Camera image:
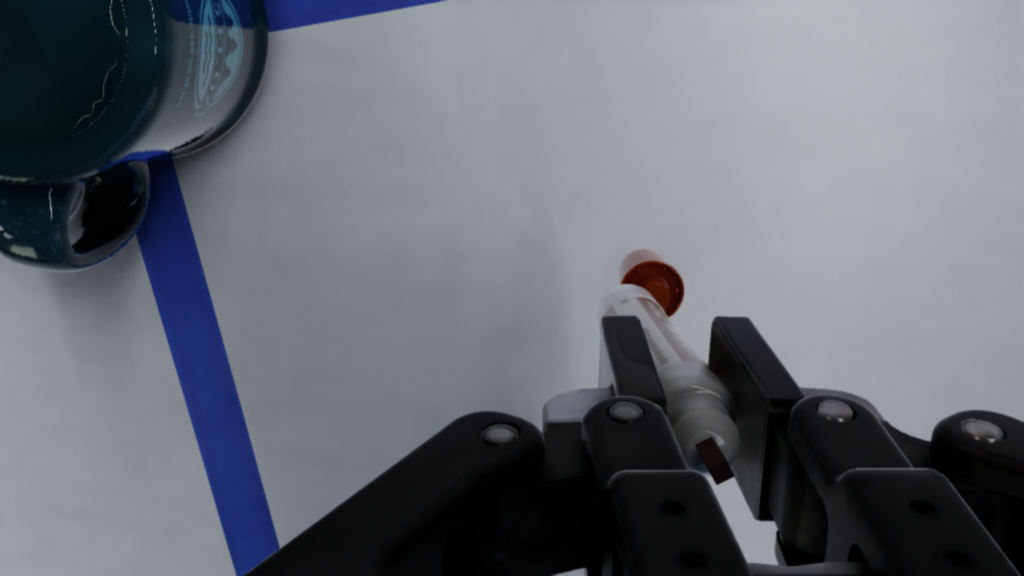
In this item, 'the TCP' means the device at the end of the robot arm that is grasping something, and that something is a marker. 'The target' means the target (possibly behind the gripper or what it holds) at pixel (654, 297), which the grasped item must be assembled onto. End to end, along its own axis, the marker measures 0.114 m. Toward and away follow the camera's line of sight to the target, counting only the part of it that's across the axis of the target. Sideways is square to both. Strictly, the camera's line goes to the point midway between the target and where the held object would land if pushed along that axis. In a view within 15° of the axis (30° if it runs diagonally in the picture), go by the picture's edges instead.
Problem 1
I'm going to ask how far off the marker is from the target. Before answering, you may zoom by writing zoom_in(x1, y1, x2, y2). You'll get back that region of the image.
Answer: zoom_in(550, 250, 690, 390)
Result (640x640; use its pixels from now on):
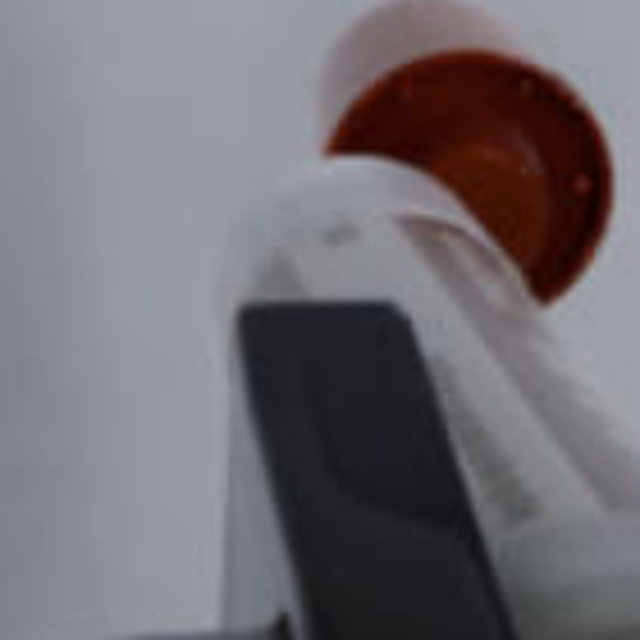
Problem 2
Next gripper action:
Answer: Swing the marker's back end 4 degrees left and 4 degrees away from the camera, pivoting on its leading end. Move the marker 8.9 mm right and 1.2 mm towards the camera. Then slide it straight on.
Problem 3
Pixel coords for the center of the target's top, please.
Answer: (477, 218)
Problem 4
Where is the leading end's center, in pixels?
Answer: (348, 298)
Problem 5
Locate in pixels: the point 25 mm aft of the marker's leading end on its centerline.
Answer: (407, 395)
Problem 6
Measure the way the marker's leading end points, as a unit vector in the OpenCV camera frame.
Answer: [0.00, -0.18, 0.98]
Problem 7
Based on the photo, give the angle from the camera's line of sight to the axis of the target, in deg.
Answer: 18
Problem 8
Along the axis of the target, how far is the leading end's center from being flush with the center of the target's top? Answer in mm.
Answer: 2.4 mm
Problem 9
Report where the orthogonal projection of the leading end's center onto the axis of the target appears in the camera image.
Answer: (482, 229)
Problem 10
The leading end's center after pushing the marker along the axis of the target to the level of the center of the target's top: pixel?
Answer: (345, 286)
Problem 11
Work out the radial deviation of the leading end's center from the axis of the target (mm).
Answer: 9.0
